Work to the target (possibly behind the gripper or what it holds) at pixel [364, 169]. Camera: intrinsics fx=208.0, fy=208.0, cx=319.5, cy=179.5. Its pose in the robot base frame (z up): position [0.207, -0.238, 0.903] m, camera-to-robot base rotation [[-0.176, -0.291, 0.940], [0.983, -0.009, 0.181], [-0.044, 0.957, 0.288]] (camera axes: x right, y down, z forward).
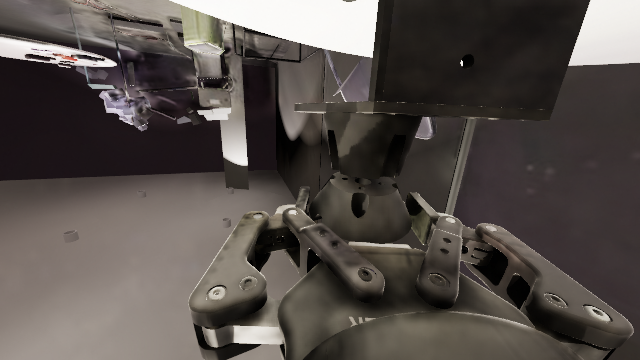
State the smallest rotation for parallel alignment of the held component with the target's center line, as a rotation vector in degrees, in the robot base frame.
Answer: [1, -6, 0]
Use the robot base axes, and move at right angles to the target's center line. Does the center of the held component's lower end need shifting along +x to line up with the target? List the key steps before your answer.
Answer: Move right ≈ 0.4 mm, along [-0.39, 0.92, 0.00]
Move to the far side ≈ 3.4 mm, along [0.92, 0.39, 0.00]
x: 0.4 × -0.39 + 3.4 × 0.92 = 3.0 mm
Final answer: Yes
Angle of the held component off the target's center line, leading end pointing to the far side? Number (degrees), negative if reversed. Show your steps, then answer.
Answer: Leading end at (362, 181)
20 mm back along its center line: (359, 206)
If it were straight, that would be at (360, 207)
The difference has a component of 1.0 px to the far side
At about 0.53 px/mm, that's 1.0 / 0.53 = 1.9 mm
Its rear end leans asin(1.9 / 20) = 5° that way, so its leading end points to the near side
Final answer: -5
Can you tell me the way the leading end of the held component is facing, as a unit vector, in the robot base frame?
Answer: [-0.10, -0.01, -1.00]
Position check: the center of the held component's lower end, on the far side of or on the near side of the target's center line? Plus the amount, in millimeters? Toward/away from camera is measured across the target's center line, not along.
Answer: Unclear from this view: probably between 15.0 mm to the near side and 1.0 mm to the near side. A closer look or another angle would help.
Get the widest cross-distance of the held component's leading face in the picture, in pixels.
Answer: 70 px
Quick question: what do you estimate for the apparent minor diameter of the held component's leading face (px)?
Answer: 25 px
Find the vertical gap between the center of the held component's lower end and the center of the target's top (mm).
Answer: 7.7 mm
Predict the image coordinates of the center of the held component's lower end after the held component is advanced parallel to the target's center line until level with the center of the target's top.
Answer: (364, 170)
